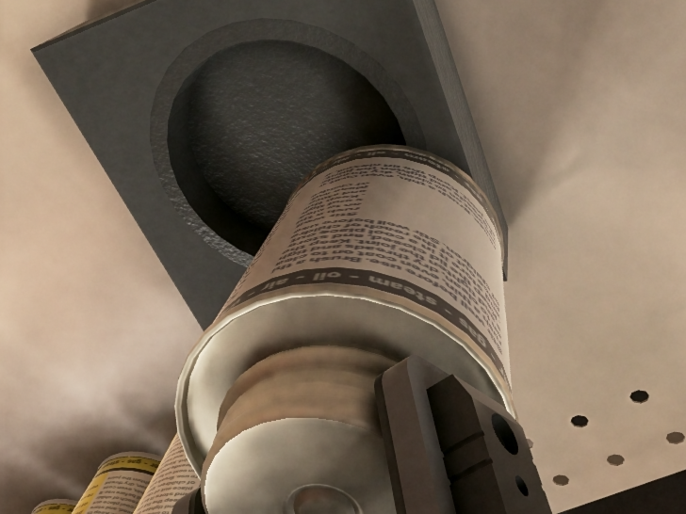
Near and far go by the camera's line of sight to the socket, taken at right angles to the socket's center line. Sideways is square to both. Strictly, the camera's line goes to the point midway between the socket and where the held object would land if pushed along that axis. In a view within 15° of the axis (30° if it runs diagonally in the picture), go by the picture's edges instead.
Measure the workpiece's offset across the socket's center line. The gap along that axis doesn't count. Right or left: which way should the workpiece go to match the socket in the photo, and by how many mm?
Left, 37.6 mm
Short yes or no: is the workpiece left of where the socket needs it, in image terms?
No
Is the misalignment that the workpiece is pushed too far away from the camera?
Yes
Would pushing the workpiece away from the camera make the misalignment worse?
Yes
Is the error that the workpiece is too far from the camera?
Yes
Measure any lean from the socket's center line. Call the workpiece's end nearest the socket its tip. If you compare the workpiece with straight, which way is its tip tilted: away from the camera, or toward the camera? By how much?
Away from the camera, 7 degrees
